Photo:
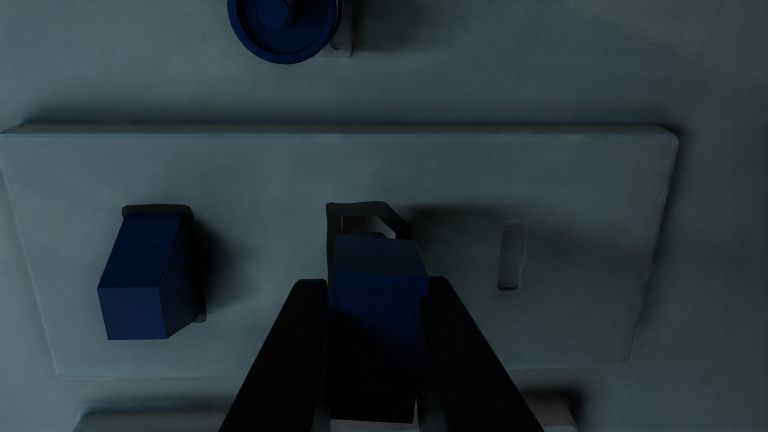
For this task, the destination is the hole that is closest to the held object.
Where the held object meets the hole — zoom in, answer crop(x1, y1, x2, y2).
crop(170, 90, 510, 430)
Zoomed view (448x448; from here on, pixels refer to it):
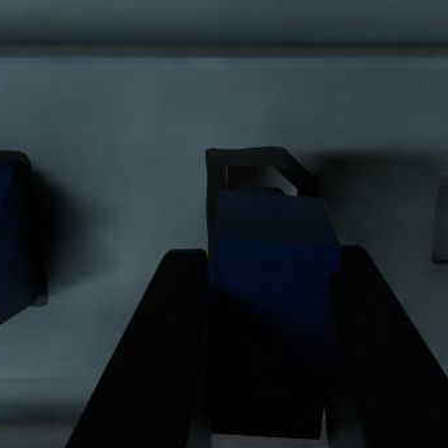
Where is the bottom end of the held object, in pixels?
x=260, y=246
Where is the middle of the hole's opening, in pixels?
x=261, y=225
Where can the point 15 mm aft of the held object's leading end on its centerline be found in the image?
x=262, y=294
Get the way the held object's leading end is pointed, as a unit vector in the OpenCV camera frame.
[-0.05, -0.26, 0.97]
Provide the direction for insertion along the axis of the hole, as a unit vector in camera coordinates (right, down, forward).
[-0.05, -0.39, 0.92]
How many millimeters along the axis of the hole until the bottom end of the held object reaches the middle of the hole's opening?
6.4 mm
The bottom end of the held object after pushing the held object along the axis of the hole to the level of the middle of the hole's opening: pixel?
x=259, y=223
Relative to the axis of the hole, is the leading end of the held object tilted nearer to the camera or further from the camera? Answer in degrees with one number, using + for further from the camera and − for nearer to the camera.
8
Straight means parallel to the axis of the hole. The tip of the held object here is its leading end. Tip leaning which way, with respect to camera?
Away from the camera.
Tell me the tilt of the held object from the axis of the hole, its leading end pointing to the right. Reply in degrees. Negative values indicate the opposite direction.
0
